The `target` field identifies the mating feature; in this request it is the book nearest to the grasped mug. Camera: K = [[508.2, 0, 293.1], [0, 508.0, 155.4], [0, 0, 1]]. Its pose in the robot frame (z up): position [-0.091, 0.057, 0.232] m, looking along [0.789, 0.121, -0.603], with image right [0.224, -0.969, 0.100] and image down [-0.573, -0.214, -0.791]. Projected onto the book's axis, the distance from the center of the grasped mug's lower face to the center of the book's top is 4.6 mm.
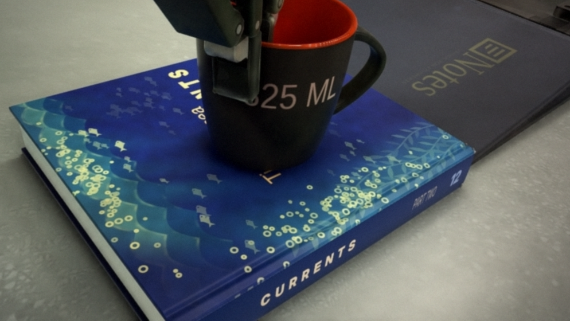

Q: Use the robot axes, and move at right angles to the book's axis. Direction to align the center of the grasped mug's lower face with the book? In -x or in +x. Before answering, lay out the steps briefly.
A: Move right ≈ -11.8 mm, along [0.24, -0.97, 0.00]
Move away from the camera ≈ 14.7 mm, along [0.97, 0.24, 0.00]
x: -11.8 × 0.24 + 14.7 × 0.97 = 11.4 mm
Answer: +x

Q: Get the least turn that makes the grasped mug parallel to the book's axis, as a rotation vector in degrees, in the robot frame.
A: [-1, 0, 0]

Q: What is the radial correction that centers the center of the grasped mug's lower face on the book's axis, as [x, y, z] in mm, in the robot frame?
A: [11.3, 15.0, 0.0]

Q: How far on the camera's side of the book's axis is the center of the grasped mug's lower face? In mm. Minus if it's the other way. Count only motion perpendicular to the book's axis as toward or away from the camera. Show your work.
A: Leading end at [265, 136], book at [247, 128]
Gap along the axis ≈ 4.6 mm
Pushed straight on, it lands at [264, 142]
Its miss has a component of 12.7 px toward the camera
Scale that way ≈ 0.86 px/mm
Offset = 12.7 / 0.86 = 14.8 mm
Answer: +14.8

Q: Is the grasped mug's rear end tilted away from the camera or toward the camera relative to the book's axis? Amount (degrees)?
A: 0°

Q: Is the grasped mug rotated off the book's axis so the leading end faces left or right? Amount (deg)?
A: Left, 1°

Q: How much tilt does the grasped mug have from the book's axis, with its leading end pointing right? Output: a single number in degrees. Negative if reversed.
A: -1
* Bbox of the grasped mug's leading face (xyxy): [210, 106, 319, 171]
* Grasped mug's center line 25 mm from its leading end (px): [268, 103]
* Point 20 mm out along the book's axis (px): [249, 102]
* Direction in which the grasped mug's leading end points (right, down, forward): [-0.11, 0.79, 0.61]
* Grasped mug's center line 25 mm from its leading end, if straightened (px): [267, 103]
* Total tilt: 1°
